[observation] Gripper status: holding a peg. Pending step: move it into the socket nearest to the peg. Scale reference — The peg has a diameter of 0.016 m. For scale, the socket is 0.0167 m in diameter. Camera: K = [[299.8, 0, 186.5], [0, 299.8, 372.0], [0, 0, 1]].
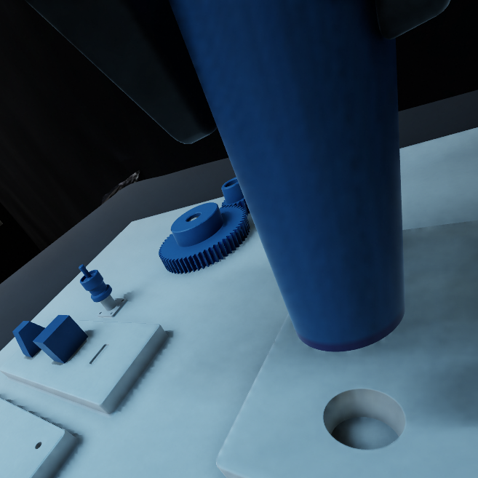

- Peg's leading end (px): [345, 316]
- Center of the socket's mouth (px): [361, 416]
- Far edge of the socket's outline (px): [359, 388]
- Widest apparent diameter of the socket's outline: 81 px
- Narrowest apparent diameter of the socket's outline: 60 px
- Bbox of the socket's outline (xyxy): [324, 388, 404, 448]
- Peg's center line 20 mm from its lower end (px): [320, 200]
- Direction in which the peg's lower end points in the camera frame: [0.49, 0.59, 0.64]
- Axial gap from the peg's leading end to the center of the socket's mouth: 34 mm
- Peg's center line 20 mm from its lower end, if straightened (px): [333, 192]
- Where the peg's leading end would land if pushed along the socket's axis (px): [356, 422]
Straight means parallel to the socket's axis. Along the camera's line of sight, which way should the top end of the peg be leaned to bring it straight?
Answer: Away from the camera
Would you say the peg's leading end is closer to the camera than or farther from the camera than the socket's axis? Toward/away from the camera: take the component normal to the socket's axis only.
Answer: Closer
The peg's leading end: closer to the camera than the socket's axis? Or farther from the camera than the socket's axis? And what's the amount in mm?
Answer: 2 mm closer
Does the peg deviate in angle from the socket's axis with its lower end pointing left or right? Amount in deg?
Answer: 4.1 deg right
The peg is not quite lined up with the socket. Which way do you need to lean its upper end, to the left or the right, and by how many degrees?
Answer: To the right, 4.1°
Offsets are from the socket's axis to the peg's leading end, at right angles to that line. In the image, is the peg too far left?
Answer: Yes
